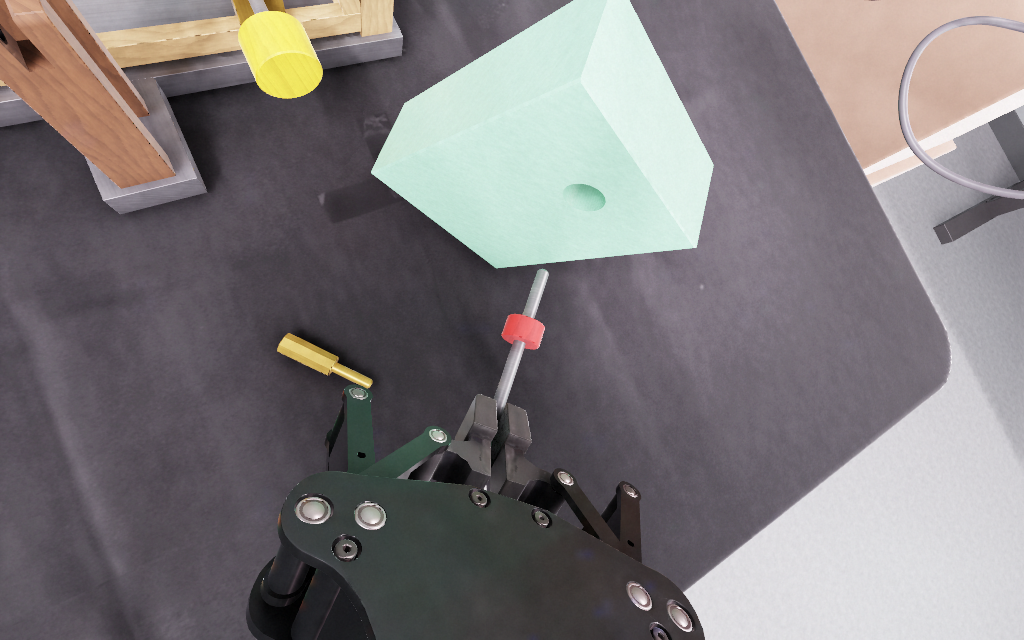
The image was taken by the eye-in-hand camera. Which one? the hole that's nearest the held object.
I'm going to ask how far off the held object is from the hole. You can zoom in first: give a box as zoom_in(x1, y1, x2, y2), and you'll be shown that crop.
zoom_in(440, 130, 750, 440)
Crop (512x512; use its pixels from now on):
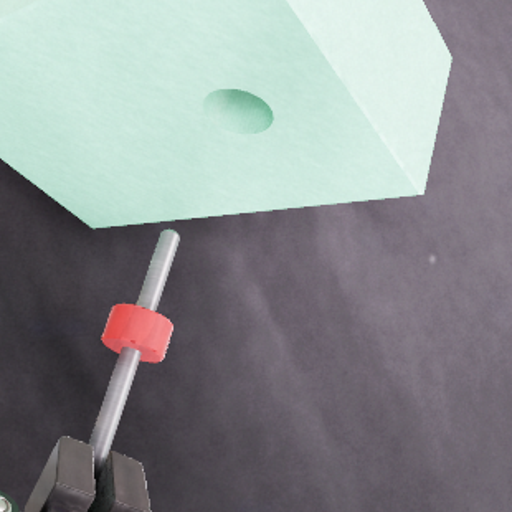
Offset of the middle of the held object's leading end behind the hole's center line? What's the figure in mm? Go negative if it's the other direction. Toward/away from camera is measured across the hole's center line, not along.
5
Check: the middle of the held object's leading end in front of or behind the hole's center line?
behind
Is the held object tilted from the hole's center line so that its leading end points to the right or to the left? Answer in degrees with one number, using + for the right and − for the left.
0.8
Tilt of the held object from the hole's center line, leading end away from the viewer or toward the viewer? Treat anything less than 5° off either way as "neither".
neither
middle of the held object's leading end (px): (171, 232)
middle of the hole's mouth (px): (237, 112)
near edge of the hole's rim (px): (244, 90)
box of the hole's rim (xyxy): [202, 88, 273, 134]
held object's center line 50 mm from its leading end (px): (100, 444)
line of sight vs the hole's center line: 55.5°
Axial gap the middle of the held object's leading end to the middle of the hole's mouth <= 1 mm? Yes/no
no
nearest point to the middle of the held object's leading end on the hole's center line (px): (200, 232)
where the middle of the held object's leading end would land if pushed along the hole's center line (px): (209, 115)
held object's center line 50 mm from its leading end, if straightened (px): (103, 444)
